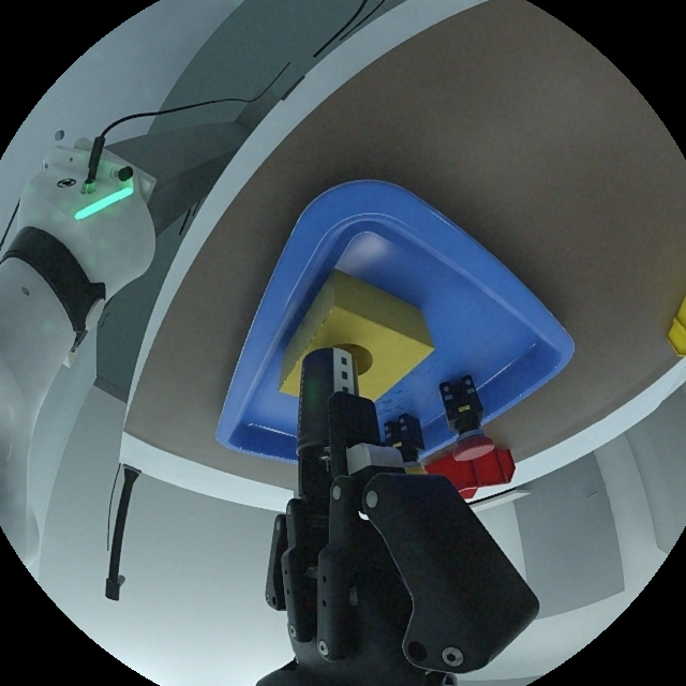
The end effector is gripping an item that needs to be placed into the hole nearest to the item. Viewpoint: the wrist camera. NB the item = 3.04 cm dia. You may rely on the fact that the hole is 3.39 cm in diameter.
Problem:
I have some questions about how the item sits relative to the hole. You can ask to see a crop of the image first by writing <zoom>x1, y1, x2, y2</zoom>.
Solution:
<zoom>240, 300, 470, 530</zoom>
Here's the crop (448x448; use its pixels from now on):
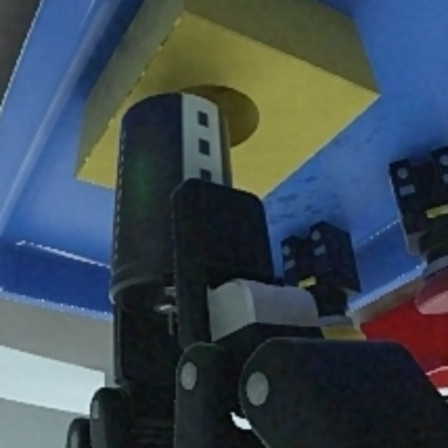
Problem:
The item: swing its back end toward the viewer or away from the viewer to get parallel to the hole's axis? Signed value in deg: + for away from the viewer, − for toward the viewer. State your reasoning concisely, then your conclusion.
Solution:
Leading end at x=174, y=126
50 mm back along its center line: x=175, y=294
If it were straight, that would be at x=173, y=294
The difference has a component of 0.3 px toward the viewer
At about 1.49 px/mm, that's 0.3 / 1.49 = 0.2 mm
Its back end leans asin(0.2 / 50) = 0° that way
Answer: 0
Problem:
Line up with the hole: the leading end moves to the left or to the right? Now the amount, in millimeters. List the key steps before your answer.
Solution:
Leading end at x=174, y=126, hole at x=206, y=121
Gap along the axis ≈ 12.3 mm
Pushed straight in, it lands at x=174, y=94
Its miss has a component of 31.2 px to the left
Scale that way ≈ 3.24 px/mm
Offset = 31.2 / 3.24 = 9.6 mm
Answer: right, 9.6 mm
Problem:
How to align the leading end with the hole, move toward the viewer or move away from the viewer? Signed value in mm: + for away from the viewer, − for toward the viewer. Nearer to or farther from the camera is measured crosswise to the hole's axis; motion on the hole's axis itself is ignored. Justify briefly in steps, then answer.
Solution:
Leading end at x=174, y=126, hole at x=206, y=121
Gap along the axis ≈ 12.3 mm
Pushed straight in, it lands at x=174, y=94
Its miss has a component of 27.3 px toward the viewer
Scale that way ≈ 2.12 px/mm
Offset = 27.3 / 2.12 = 12.9 mm
Answer: 12.9
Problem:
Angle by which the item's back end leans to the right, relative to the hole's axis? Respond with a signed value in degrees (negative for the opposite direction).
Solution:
0
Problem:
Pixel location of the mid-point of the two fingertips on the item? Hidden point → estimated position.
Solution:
x=181, y=223
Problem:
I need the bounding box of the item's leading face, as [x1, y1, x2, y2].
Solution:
[121, 90, 227, 157]
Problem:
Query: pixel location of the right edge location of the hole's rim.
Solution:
x=259, y=120
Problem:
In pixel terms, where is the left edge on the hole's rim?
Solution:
x=153, y=122
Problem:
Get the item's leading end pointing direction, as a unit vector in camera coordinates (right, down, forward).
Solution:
[-0.03, -0.72, 0.69]
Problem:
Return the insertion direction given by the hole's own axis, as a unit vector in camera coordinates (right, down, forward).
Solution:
[-0.03, -0.73, 0.69]
